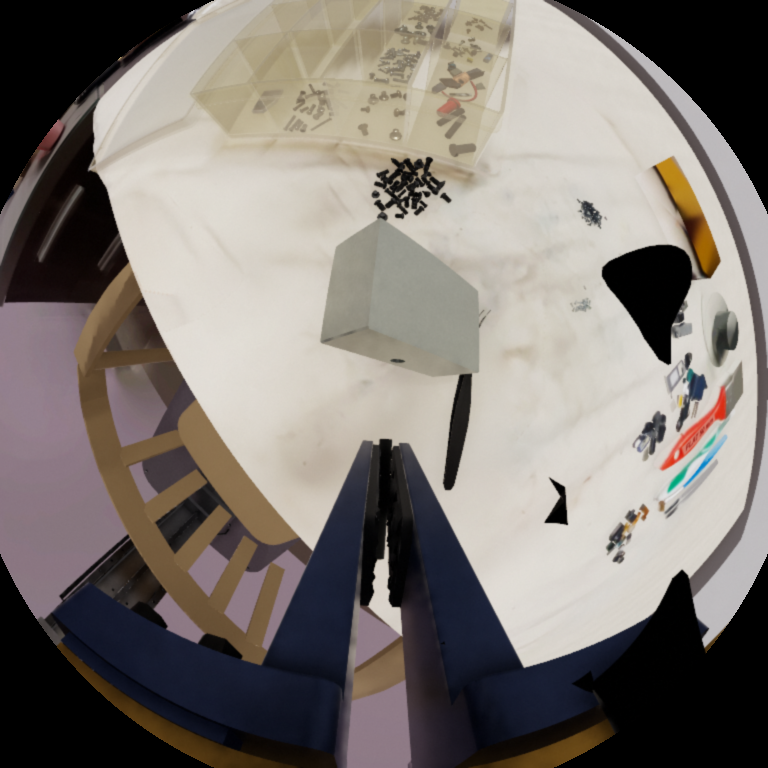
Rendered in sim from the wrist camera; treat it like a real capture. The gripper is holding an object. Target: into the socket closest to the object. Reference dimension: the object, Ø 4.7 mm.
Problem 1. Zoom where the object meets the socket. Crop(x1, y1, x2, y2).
crop(260, 320, 500, 560)
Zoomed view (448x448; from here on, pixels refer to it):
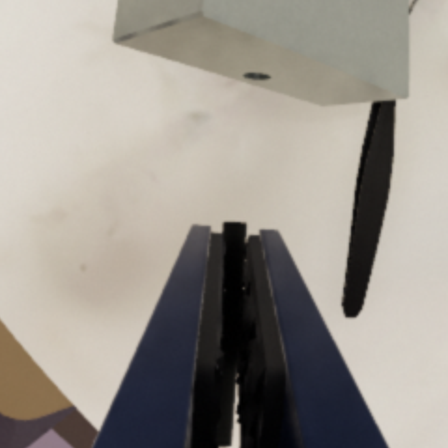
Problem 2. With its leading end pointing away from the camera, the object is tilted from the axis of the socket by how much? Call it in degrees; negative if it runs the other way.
5
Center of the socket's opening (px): [256, 76]
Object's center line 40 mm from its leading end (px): [221, 420]
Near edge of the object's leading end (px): [234, 221]
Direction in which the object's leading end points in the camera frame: [0.07, -0.97, 0.25]
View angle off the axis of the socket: 76 deg
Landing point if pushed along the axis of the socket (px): [246, 75]
